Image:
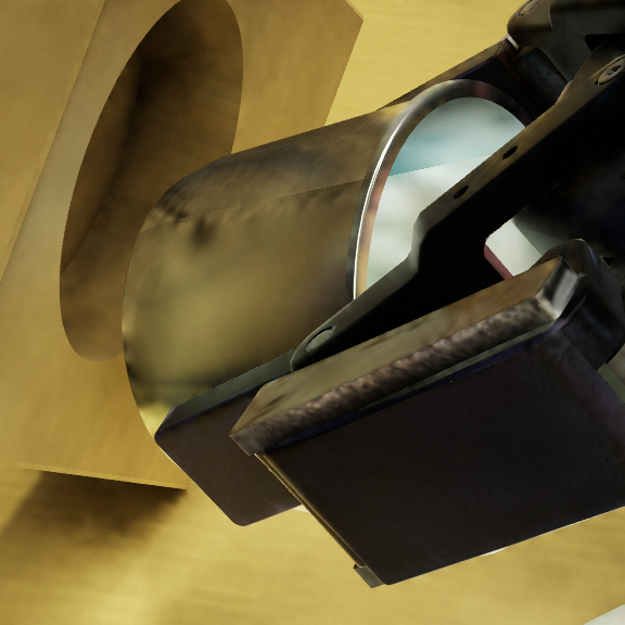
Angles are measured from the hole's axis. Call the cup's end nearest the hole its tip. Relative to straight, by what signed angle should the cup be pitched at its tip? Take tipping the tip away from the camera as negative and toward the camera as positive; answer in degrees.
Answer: +20°

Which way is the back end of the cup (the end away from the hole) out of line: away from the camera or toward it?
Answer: Toward it

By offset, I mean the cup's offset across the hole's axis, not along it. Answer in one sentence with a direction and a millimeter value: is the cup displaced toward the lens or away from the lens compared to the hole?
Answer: It is displaced 15.6 mm away from the lens.

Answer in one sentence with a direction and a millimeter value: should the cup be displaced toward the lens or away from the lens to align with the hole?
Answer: It should be displaced 15.6 mm toward the lens.

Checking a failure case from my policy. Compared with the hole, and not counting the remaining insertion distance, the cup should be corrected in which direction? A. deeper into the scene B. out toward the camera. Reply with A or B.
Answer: B

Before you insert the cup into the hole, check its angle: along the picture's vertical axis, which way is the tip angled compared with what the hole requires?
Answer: Down

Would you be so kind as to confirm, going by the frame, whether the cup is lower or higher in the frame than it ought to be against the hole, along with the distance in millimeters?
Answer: Lower, 21.1 mm

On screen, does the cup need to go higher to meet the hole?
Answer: Yes

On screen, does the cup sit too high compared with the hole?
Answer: No
